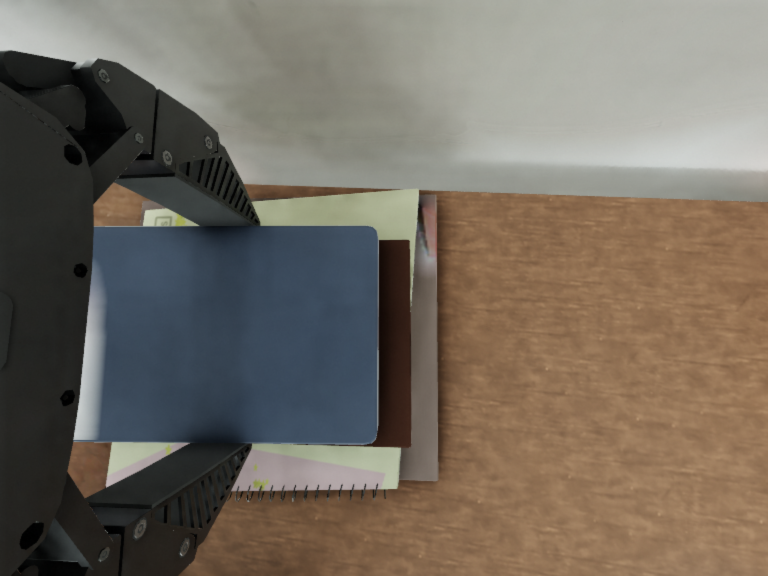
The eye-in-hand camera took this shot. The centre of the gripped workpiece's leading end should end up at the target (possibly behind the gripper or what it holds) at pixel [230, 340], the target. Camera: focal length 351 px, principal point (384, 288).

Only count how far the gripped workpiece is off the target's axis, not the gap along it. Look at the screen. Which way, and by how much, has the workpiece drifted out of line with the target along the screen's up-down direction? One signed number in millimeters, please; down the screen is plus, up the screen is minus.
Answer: -4.8 mm
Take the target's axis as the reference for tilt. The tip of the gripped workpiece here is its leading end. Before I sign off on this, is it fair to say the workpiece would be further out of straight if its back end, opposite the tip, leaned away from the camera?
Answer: No
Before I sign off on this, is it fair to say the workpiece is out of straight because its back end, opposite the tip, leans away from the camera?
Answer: No
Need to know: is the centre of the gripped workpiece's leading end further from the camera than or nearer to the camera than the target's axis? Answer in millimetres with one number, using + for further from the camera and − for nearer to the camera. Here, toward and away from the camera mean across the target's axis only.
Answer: -6.6
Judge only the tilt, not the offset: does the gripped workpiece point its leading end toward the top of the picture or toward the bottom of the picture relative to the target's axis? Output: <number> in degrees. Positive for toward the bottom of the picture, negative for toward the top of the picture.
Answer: -0.5
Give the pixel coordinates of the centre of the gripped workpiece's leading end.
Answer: (233, 330)
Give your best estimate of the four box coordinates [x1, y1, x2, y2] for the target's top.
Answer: [56, 238, 412, 449]
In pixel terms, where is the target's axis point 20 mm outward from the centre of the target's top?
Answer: (209, 342)
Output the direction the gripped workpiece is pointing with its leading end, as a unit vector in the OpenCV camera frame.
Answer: [0.02, 0.09, 1.00]
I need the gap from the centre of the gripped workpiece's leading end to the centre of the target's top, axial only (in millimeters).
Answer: 9.3 mm
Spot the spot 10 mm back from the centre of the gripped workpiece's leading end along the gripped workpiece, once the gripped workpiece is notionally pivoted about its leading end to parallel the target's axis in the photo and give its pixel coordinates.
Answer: (223, 331)
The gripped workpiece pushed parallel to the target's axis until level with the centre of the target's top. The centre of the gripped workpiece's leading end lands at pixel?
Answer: (242, 330)
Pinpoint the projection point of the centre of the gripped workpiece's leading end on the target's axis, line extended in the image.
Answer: (221, 340)
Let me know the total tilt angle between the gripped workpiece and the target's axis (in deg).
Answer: 3.7 deg
